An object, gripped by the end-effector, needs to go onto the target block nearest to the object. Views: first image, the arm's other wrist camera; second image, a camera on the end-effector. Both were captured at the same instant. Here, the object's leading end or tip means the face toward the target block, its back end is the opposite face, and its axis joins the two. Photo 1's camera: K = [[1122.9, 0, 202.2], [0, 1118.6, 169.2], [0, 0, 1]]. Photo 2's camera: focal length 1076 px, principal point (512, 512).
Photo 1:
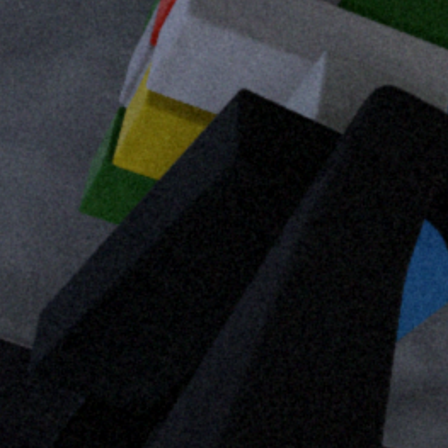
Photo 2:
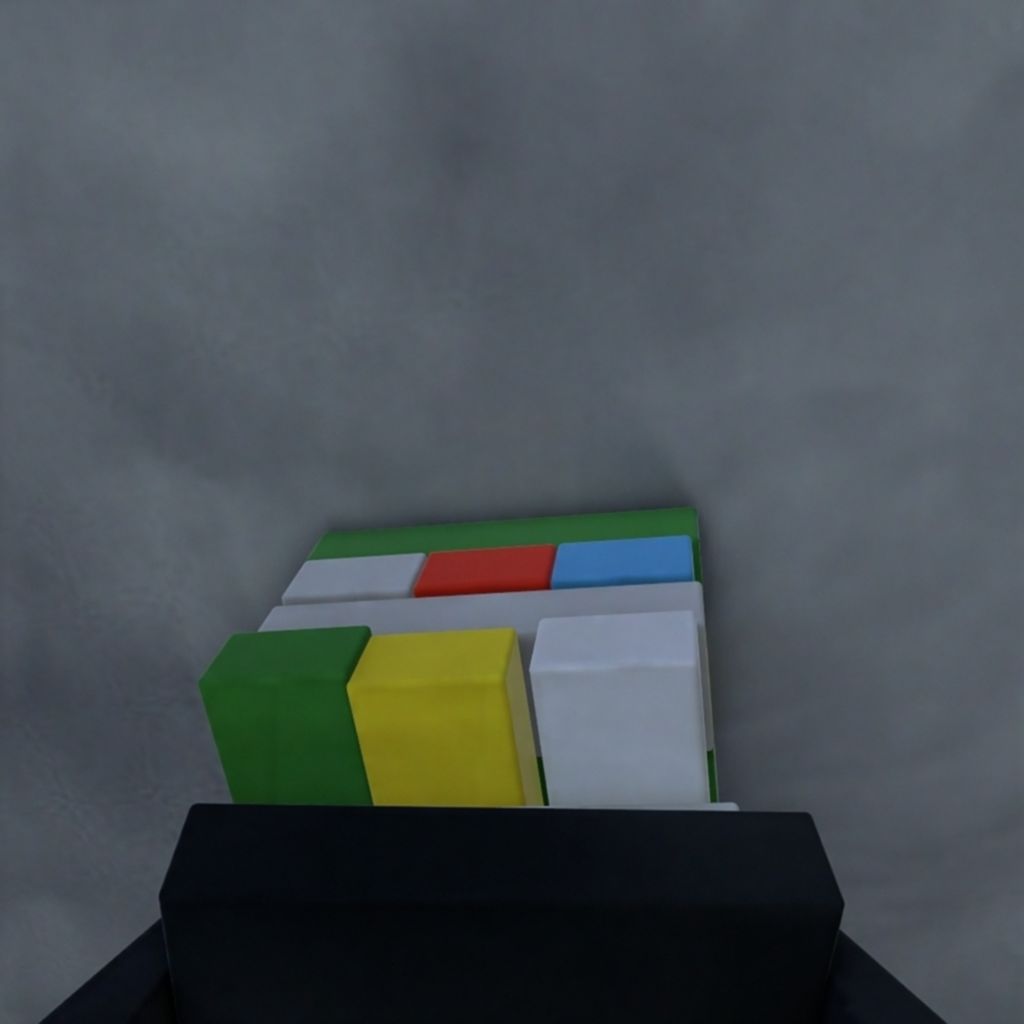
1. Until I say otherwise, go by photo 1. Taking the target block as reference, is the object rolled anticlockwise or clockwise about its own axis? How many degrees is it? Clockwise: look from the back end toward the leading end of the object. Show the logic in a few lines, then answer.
Across its leading end, its midline runs from (126, 212) to (243, 259)
Matched to the target block, that would run from (122, 219) to (249, 253)
So it's rolled about 10° clockwise
Answer: Clockwise, 10°

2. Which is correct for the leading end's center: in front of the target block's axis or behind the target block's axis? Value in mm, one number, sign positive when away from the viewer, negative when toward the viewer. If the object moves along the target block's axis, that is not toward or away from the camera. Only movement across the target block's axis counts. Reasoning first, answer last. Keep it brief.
Photo 1: leading end at (186, 236), target block at (180, 154)
Photo 2: leading end at (500, 877), target block at (435, 745)
Let g be the gap along the axis, d the offset away from photo 1's camera, and s the offset to the right in photo 1
s ≈ 3.0 mm
In photo 1 it looks 9.6 mm out along the axis: 0.82 g + 0.57 d - 0.01 s = 9.6
In photo 2 it looks 8.7 mm across the axis (right is positive): -0.8 d + 0.59 s = 8.7
Solving: g = 17.8 mm, d = -8.7 mm
Answer: -8.7

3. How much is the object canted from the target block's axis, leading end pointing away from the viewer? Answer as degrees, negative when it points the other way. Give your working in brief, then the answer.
If it were straight, the object would be seen about 59° from end-on
It's seen about 52° from end-on
Its back end leans 59 - 52 = 7° toward the viewer, so its leading end points away from the viewer
Answer: 7

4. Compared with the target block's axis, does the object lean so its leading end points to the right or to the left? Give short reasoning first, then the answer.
Leading end at (186, 236)
10 mm back along its center line: (181, 305)
If it were straight, that would be at (171, 309)
The difference has a component of 8.3 px to the right
At about 8.68 px/mm, that's 8.3 / 8.68 = 1.0 mm
Its back end leans asin(1.0 / 10) = 6° that way, so its leading end points to the left
Answer: Left

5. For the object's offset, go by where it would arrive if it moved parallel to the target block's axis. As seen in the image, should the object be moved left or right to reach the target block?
Left

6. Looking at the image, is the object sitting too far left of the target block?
No
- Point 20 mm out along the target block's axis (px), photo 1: (152, 281)
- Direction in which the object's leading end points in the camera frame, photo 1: [0.05, -0.75, 0.66]
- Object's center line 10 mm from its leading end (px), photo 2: (502, 975)
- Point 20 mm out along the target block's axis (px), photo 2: (390, 888)
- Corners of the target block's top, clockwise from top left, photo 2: (341, 683), (506, 675), (527, 806), (371, 810)
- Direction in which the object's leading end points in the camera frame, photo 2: [-0.02, -0.45, 0.89]
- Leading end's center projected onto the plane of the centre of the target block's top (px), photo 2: (525, 751)
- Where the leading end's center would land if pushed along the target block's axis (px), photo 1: (210, 121)

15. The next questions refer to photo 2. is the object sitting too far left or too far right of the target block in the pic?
too far right

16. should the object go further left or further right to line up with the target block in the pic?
further left
